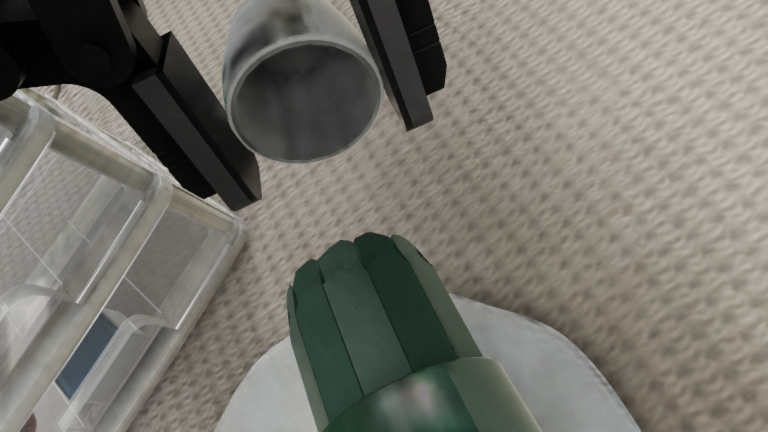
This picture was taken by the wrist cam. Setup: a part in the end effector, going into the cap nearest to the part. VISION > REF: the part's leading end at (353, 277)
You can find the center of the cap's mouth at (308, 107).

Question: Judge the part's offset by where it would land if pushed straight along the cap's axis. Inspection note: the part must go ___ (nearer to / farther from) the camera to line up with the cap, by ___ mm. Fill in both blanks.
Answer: Nearer to, 14 mm
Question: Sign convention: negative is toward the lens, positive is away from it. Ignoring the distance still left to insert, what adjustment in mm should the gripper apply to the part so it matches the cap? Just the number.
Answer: -14
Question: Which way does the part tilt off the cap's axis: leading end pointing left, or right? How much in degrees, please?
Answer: Left, 5°
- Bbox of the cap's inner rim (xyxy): [236, 44, 376, 159]
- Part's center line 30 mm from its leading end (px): (407, 405)
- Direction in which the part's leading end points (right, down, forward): [-0.37, -0.71, 0.60]
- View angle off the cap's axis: 39°
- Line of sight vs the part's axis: 58°
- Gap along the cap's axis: 41 mm
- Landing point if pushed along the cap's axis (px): (313, 150)
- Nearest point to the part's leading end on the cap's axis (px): (351, 237)
